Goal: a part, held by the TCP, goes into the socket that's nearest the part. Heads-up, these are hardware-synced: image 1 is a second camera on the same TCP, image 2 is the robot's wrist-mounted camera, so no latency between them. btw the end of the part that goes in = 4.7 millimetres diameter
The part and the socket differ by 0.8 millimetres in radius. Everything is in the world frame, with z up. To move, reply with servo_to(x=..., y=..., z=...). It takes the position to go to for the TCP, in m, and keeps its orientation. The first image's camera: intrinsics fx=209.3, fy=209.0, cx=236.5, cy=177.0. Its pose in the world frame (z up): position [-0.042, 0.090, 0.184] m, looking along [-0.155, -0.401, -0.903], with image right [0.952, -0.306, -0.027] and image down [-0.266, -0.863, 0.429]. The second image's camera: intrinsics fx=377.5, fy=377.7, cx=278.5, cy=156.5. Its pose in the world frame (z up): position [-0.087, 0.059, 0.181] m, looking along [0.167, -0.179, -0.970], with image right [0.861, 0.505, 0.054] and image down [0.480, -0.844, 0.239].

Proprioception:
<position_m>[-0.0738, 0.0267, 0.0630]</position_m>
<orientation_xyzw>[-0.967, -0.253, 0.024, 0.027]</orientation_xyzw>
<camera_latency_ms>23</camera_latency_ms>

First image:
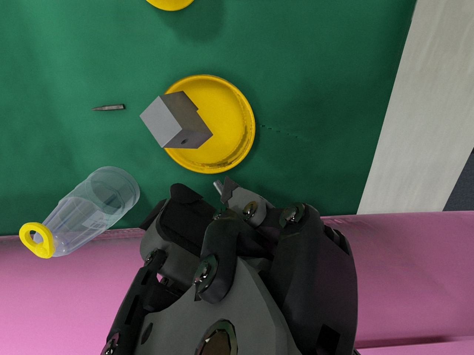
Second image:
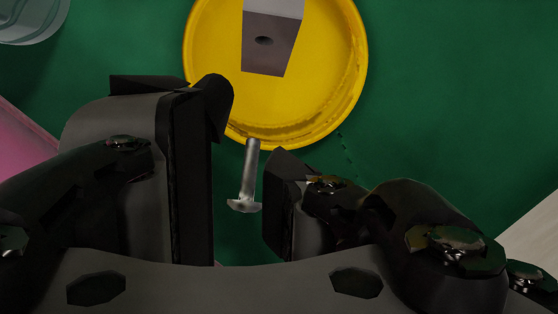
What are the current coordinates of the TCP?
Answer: [-0.0738, 0.0267, 0.0630]
